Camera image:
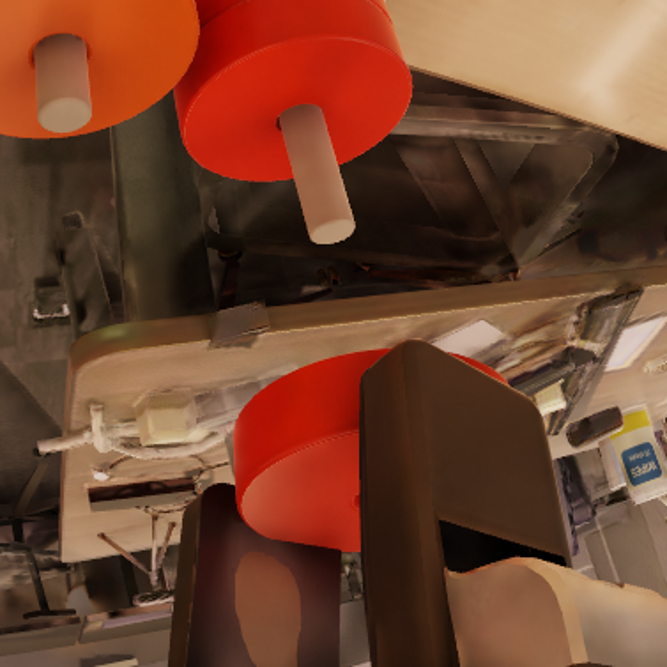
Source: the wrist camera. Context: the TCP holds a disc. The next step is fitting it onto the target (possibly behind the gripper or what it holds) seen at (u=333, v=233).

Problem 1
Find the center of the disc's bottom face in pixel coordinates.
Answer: (375, 427)
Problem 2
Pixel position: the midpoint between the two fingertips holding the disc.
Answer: (346, 449)
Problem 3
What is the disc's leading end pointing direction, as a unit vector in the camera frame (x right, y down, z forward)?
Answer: [-0.16, -0.78, 0.60]
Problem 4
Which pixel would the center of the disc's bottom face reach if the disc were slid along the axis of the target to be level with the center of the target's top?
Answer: (319, 231)
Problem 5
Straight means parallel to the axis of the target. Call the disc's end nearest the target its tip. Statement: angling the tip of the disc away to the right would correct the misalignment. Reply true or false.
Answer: false
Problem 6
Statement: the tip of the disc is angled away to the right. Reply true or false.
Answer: true
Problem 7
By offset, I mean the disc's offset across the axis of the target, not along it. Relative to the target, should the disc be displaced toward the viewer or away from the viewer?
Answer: Away from the viewer
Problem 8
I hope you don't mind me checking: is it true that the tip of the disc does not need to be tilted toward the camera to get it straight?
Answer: No
